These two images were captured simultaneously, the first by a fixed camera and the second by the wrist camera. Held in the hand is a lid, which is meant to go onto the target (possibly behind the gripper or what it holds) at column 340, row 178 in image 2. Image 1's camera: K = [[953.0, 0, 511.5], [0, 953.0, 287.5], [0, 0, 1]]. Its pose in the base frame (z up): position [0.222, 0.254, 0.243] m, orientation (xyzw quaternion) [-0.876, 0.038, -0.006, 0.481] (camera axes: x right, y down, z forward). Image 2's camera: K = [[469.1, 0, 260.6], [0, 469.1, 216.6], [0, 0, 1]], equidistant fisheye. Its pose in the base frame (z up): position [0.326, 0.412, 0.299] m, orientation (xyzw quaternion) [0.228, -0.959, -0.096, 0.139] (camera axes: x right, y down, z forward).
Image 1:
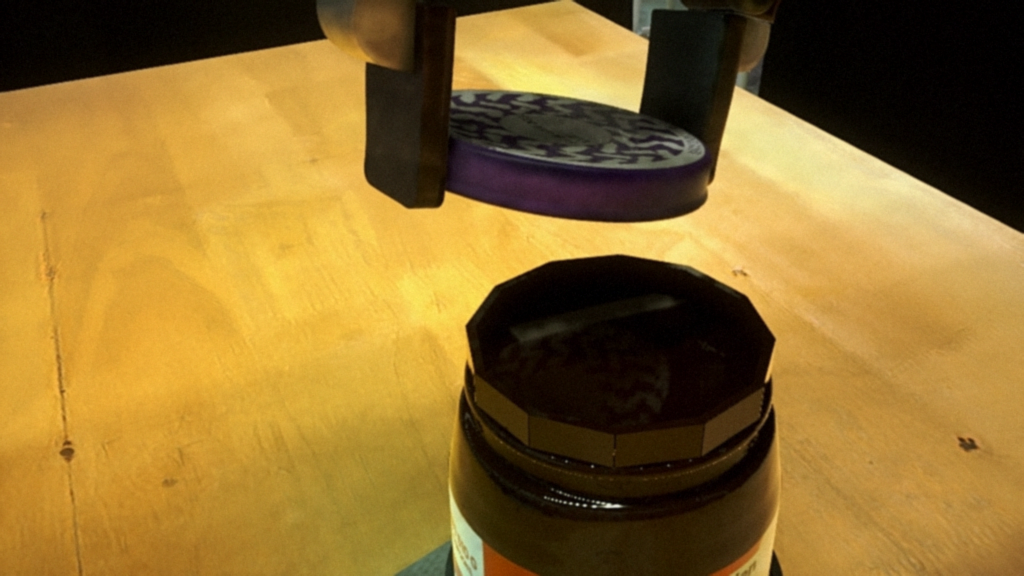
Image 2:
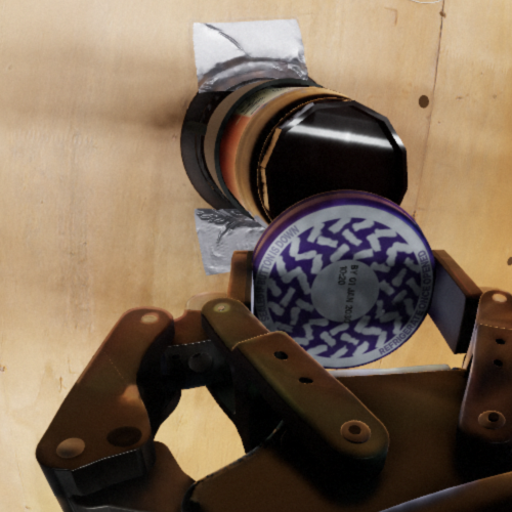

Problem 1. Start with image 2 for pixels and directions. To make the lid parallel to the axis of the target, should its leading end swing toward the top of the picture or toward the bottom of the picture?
Down
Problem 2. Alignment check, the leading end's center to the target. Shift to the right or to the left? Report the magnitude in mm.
6.4 mm right
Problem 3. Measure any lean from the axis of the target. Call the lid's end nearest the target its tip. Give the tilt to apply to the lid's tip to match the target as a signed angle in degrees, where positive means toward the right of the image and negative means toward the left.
-13°
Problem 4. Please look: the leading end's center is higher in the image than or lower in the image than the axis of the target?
Lower
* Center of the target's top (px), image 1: (618,331)
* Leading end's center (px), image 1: (549,169)
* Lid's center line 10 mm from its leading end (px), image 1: (557,123)
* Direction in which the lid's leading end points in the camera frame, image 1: [-0.14, 0.92, 0.38]
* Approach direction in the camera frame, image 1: [0.03, 0.84, 0.54]
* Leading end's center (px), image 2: (341,280)
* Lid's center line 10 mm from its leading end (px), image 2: (346,293)
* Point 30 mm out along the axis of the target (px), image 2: (375,194)
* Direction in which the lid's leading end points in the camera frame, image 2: [0.01, -0.31, 0.95]
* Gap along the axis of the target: 20.5 mm
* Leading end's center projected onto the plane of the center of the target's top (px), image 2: (322,261)
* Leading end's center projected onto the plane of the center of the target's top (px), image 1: (550,252)
